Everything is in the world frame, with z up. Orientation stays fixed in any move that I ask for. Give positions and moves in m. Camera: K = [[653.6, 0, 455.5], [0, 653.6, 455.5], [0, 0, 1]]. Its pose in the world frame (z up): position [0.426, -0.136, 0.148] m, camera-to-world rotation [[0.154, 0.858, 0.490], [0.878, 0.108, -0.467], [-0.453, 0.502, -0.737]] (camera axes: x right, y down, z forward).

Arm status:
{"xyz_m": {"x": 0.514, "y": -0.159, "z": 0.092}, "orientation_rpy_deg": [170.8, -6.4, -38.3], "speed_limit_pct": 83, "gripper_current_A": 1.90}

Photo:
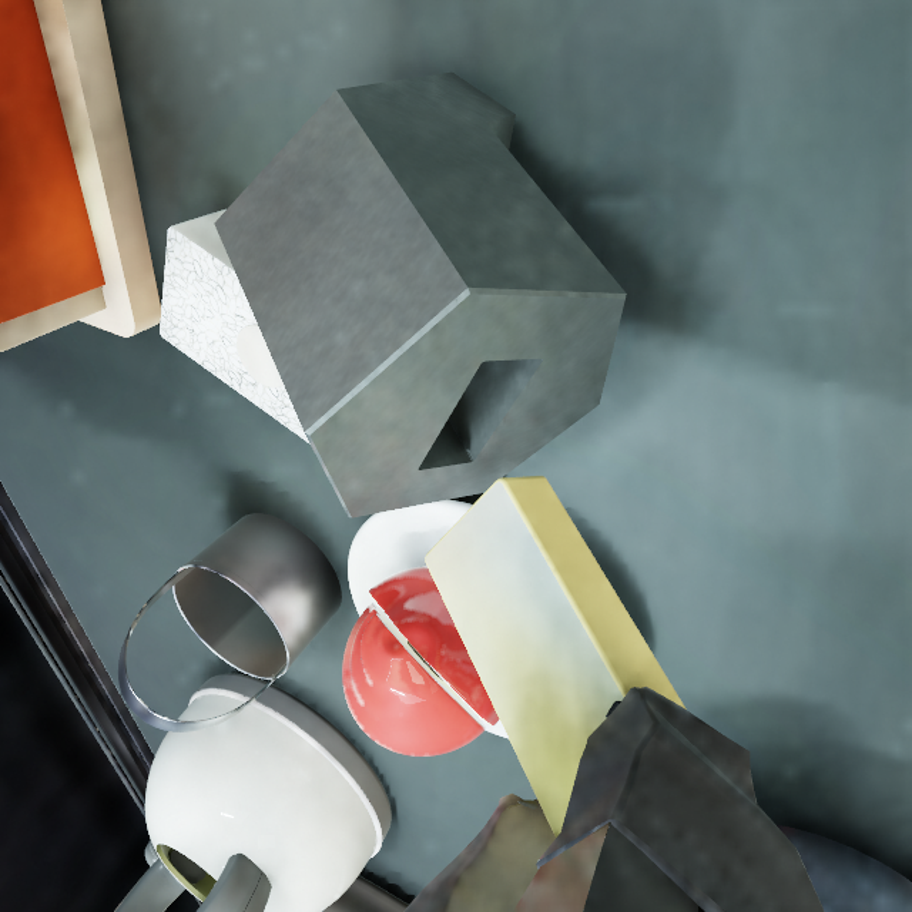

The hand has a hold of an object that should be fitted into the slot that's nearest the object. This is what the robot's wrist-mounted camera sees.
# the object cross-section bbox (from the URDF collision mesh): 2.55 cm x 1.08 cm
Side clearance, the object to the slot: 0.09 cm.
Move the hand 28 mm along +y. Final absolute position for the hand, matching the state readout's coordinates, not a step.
{"x": 0.514, "y": -0.131, "z": 0.092}

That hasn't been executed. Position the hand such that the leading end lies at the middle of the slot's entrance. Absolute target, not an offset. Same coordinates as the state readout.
{"x": 0.497, "y": -0.159, "z": 0.088}
